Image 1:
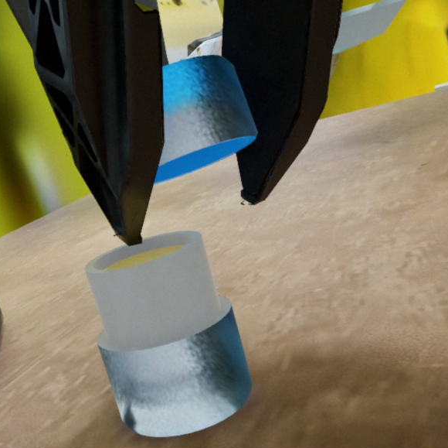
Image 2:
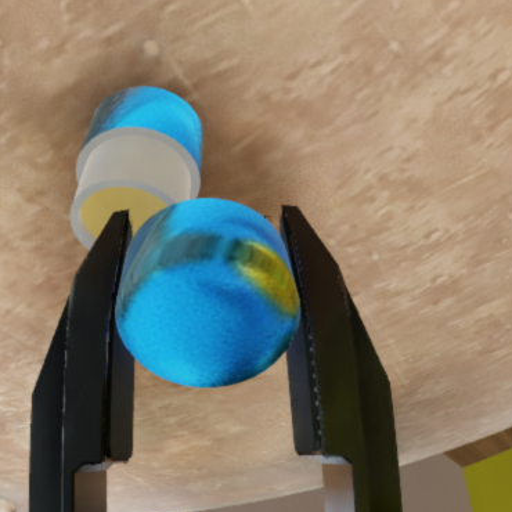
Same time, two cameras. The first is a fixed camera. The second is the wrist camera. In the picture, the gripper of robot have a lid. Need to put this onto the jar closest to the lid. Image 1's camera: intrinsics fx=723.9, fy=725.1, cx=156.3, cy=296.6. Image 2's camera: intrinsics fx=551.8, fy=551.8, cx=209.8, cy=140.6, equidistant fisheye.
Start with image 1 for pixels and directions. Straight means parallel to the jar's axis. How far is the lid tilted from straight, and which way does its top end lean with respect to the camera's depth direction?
15 degrees, top end away from the camera

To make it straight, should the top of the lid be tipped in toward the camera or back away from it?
It should be tipped 15 degrees in toward the camera.

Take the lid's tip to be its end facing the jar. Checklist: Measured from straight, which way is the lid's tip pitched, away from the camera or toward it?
The tip is pitched 15° toward the camera.

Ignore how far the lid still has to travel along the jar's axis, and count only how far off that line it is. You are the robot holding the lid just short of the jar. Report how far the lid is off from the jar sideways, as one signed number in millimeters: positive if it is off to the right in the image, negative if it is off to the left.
+15.6 mm

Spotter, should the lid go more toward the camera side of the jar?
Yes

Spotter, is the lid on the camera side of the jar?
No

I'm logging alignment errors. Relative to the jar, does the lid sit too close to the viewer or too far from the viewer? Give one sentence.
It sits too far from the viewer.

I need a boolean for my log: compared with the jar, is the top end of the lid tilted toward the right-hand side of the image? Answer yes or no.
no
